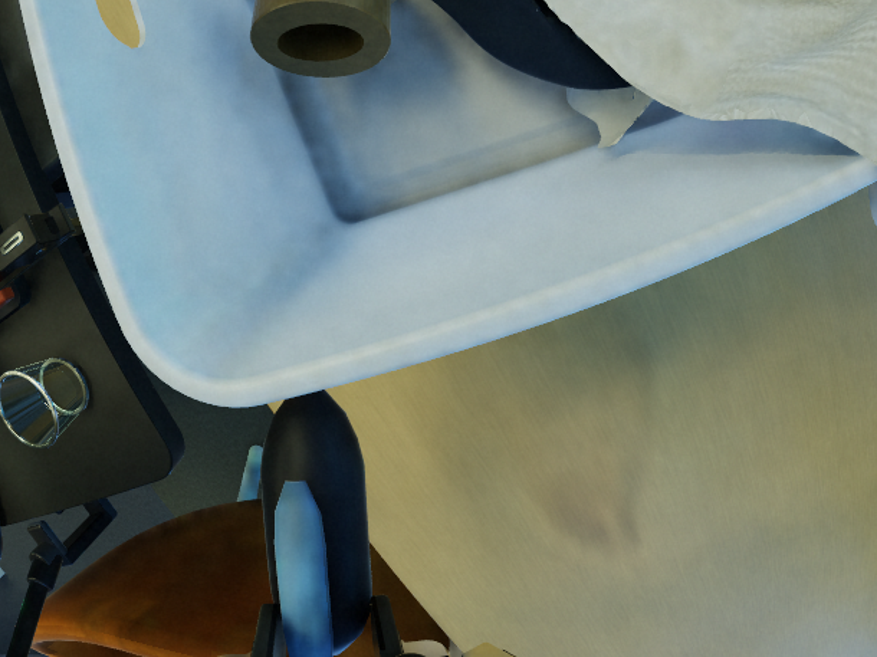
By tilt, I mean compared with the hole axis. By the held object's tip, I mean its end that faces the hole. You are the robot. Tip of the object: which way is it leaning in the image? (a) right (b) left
b
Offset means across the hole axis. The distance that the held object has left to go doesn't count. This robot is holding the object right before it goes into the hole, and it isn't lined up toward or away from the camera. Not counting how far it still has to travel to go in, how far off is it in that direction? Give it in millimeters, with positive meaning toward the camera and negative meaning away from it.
-3 mm
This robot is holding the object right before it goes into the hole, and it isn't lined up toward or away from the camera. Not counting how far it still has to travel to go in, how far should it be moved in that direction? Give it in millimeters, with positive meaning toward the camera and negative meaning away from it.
+3 mm
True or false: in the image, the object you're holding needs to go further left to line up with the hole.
True
